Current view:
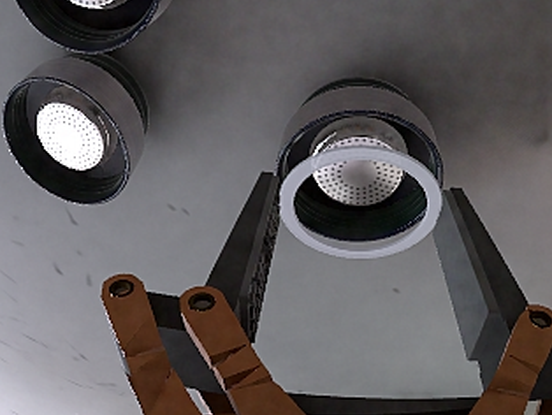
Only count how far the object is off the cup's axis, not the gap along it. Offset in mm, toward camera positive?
4.7 mm
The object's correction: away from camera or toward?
Away from the camera.
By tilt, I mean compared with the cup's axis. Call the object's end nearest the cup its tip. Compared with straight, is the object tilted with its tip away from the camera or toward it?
It's tilted with its tip toward the camera.
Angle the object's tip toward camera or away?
away
